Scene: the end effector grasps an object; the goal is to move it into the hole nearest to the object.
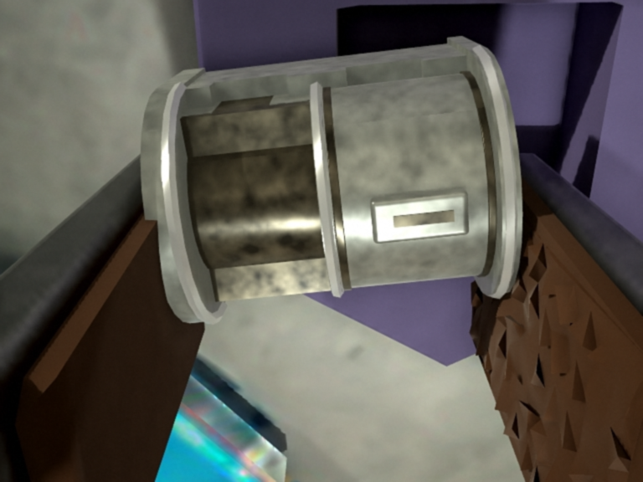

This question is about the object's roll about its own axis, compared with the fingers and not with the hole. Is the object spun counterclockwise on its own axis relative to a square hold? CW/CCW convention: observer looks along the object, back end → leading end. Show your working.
Across its leading end, its midline runs from (202, 171) to (465, 142)
Square in the fingers, that would run from (200, 155) to (465, 158)
So it's rolled about 7° counterclockwise
Answer: Yes
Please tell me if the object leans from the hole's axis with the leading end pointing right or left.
Left
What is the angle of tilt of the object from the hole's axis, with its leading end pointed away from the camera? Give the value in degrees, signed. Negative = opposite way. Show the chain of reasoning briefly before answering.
If it were straight, the object would be seen about 19° from end-on
It's seen about 15° from end-on
Its back end leans 19 - 15 = 4° toward the camera, so its leading end points away from the camera
Answer: 4
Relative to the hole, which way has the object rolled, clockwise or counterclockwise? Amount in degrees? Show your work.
Across its leading end, its midline runs from (202, 171) to (465, 142)
Matched to the hole, that would run from (200, 157) to (465, 156)
So it's rolled about 6° counterclockwise
Answer: Counterclockwise, 6°
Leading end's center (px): (332, 157)
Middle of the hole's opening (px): (469, 115)
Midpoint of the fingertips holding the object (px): (337, 249)
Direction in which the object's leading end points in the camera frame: [0.01, -0.37, 0.93]
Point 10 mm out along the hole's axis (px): (482, 135)
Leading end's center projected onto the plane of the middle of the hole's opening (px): (333, 145)
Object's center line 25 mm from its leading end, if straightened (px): (328, 234)
